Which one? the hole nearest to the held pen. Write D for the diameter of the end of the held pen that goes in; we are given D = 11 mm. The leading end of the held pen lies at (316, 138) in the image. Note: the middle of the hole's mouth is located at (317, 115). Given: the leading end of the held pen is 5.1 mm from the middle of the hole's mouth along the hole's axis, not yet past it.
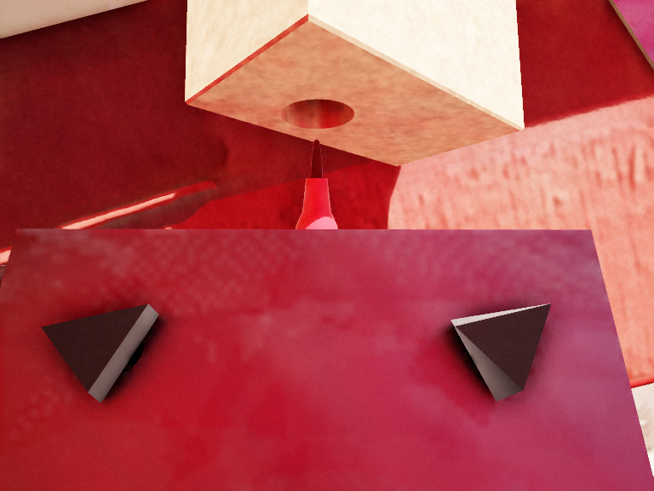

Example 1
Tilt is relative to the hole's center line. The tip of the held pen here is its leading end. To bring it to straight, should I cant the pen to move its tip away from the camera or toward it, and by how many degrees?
Tip away from the camera, 15°
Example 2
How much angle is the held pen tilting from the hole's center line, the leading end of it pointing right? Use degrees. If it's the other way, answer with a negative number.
1
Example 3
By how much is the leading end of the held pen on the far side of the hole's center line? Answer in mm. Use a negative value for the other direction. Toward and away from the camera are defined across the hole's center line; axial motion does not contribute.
0
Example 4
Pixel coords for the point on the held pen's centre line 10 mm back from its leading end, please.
(316, 187)
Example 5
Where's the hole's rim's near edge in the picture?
(317, 99)
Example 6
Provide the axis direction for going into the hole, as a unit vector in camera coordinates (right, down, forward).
[-0.01, -0.99, 0.12]
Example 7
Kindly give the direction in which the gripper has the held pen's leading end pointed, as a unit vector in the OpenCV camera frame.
[0.00, -0.99, -0.13]
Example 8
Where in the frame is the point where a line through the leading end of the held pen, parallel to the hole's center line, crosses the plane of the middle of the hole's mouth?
(316, 115)
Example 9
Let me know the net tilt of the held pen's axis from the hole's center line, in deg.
15°
